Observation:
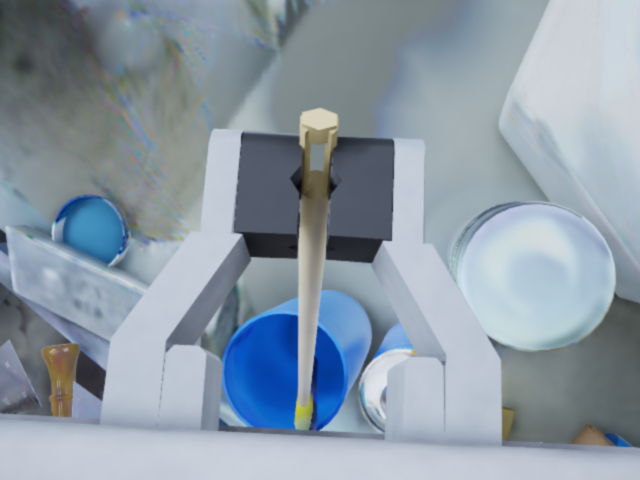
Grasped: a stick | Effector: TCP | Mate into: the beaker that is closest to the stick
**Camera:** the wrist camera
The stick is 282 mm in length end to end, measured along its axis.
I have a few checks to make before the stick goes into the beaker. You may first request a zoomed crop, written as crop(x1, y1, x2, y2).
crop(120, 200, 400, 480)
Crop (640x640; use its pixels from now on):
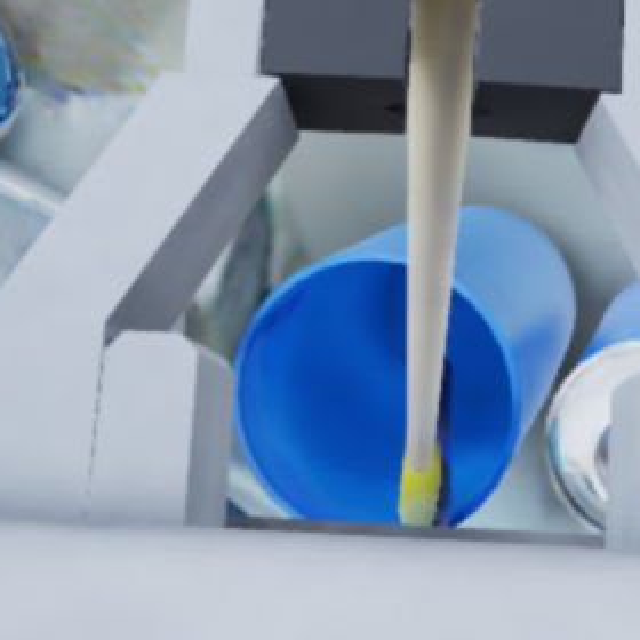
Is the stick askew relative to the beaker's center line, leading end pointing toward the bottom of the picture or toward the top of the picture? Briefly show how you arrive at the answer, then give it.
Leading end at (419, 461)
50 mm back along its center line: (421, 424)
If it were straight, that would be at (371, 523)
The difference has a component of 94.8 px toward the top of the picture
At about 4.94 px/mm, that's 94.8 / 4.94 = 19.2 mm
Its back end leans asin(19.2 / 50) = 23° that way, so its leading end points toward the bottom of the picture
Final answer: Down
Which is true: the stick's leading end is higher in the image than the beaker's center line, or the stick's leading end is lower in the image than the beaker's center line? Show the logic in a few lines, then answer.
Leading end at (419, 461), beaker at (373, 400)
Gap along the axis ≈ 23.1 mm
Pushed straight in, it lands at (437, 438)
Its miss has a component of 35.5 px toward the bottom of the picture
Scale that way ≈ 4.02 px/mm
Offset = 35.5 / 4.02 = 8.8 mm
Final answer: Lower
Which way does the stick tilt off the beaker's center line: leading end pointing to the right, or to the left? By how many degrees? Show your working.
Leading end at (419, 461)
50 mm back along its center line: (421, 424)
If it were straight, that would be at (371, 523)
The difference has a component of 45.2 px to the right
At about 4.86 px/mm, that's 45.2 / 4.86 = 9.3 mm
Its back end leans asin(9.3 / 50) = 11° that way, so its leading end points to the left
Final answer: Left, 11 deg
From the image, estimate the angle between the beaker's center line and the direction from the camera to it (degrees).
18 deg
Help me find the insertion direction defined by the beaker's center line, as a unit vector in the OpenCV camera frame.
[0.17, -0.02, 0.99]
